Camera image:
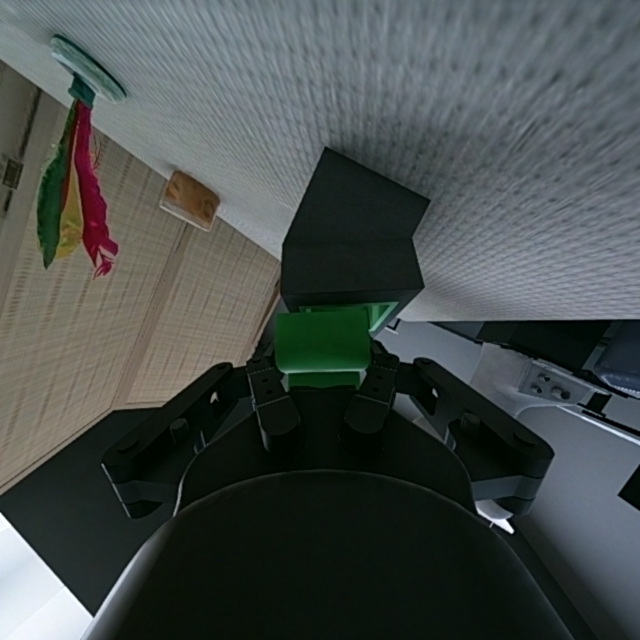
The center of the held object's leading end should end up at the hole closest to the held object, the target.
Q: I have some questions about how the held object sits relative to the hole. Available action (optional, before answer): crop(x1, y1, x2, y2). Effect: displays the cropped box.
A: crop(230, 210, 500, 480)
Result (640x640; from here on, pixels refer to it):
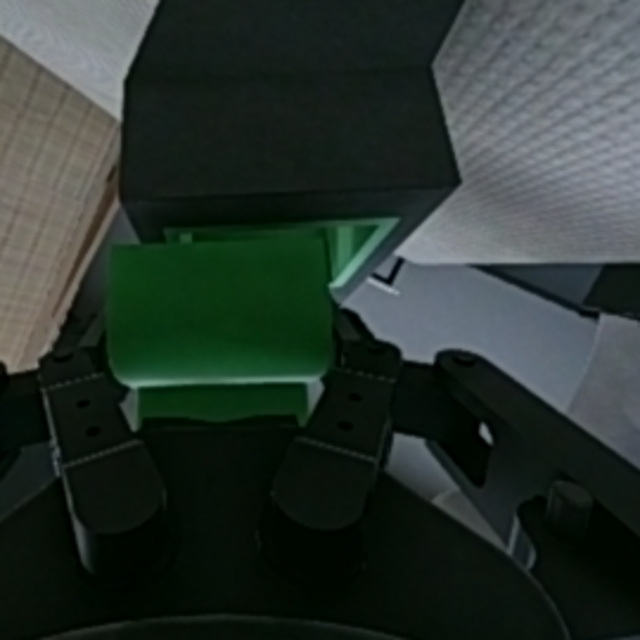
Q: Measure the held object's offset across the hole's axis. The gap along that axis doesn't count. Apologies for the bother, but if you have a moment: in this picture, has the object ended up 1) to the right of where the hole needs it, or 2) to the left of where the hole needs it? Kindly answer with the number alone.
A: 2
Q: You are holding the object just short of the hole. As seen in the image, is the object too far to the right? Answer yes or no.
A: No
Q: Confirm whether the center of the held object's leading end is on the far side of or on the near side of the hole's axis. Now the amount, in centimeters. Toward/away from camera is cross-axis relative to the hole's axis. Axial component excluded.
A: Hard to tell from this view: somewhere between 2.00 cm to the near side and 0.80 cm to the near side. I'd look again from closer, or from another side.
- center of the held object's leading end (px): (217, 275)
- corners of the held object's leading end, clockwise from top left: (107, 244), (324, 238), (294, 297), (145, 301)
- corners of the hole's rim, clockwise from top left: (177, 234), (380, 224), (334, 283), (192, 289)
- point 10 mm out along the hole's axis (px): (271, 287)
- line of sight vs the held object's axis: 71°
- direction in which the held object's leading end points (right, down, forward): [-0.02, -0.94, 0.35]
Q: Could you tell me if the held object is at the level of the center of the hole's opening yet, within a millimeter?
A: no
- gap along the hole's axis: 0.82 cm
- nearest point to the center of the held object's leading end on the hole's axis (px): (271, 283)
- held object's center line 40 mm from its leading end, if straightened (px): (222, 392)
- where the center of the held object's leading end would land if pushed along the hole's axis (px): (217, 254)
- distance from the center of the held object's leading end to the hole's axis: 2.36 cm
